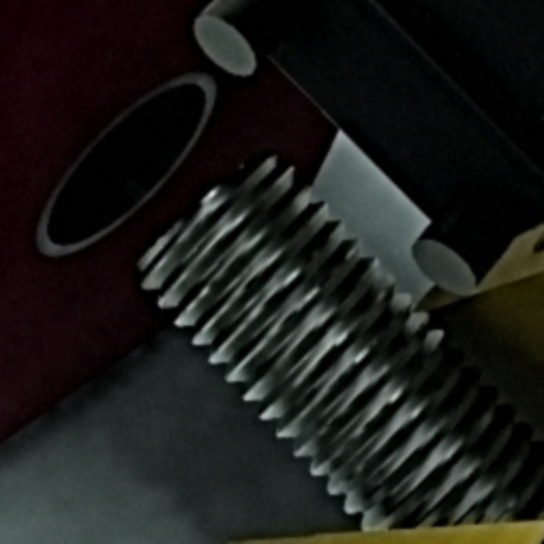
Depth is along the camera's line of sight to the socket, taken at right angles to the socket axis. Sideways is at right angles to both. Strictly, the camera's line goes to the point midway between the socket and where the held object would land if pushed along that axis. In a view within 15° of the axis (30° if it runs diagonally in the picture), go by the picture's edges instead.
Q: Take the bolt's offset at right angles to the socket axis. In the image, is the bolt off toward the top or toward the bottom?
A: Top
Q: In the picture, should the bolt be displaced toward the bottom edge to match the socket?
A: Yes
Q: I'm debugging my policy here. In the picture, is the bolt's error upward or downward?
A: Upward
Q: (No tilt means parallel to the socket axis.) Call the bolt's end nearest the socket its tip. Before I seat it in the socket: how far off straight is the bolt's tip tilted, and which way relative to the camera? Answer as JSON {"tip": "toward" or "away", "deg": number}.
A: {"tip": "toward", "deg": 14}
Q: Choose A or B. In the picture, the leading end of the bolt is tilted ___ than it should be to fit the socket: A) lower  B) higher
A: B
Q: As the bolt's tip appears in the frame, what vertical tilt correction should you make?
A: Tip tilted down
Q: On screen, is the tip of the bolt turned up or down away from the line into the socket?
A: up
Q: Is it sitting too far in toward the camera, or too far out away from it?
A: Too far in toward the camera
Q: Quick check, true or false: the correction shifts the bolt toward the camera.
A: False
